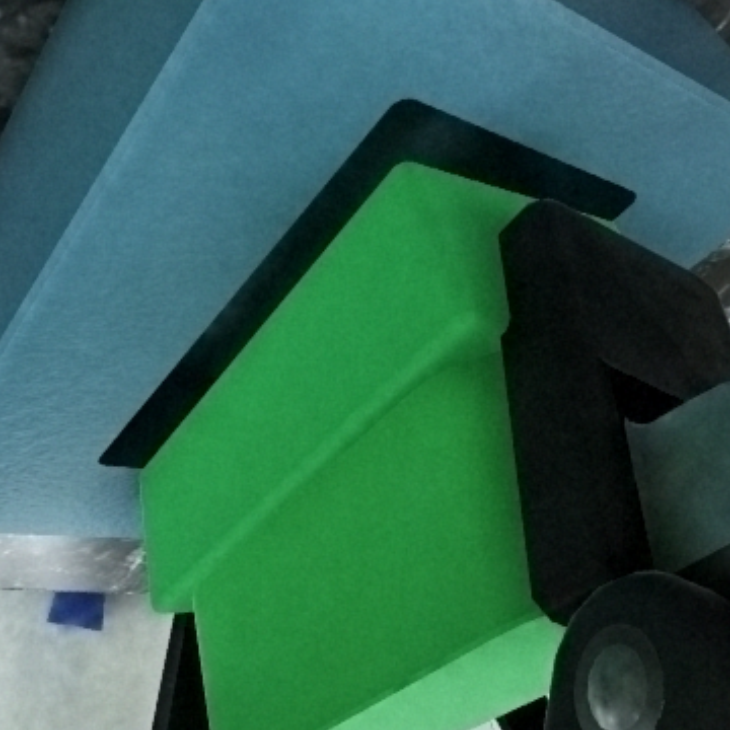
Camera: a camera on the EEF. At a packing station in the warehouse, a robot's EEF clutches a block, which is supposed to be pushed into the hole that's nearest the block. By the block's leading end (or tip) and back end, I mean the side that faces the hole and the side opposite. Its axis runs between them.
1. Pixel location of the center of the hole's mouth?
(343, 341)
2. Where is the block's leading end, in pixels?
(352, 361)
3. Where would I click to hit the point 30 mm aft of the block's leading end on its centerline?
(428, 611)
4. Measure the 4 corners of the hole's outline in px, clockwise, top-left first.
(401, 93), (642, 195), (310, 482), (93, 464)
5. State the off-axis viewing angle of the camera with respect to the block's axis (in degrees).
61°
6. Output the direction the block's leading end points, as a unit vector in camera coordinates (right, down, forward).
[-0.22, -0.75, 0.62]
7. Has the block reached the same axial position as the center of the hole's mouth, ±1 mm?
Yes
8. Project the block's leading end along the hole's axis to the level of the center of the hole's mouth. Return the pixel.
(351, 356)
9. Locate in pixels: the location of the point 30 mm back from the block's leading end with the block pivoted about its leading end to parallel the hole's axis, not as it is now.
(426, 610)
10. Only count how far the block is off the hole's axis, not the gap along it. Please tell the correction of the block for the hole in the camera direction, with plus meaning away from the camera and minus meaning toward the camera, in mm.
-3.8 mm
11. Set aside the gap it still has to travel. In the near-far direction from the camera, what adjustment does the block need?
Move it nearer the camera.
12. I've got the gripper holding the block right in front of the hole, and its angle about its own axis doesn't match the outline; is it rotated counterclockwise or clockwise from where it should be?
It's rotated 3° counterclockwise from where it should be.
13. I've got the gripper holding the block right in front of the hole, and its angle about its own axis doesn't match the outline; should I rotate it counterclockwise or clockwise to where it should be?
Rotate it 3° clockwise.
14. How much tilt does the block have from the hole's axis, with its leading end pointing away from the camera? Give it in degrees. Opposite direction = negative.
-1
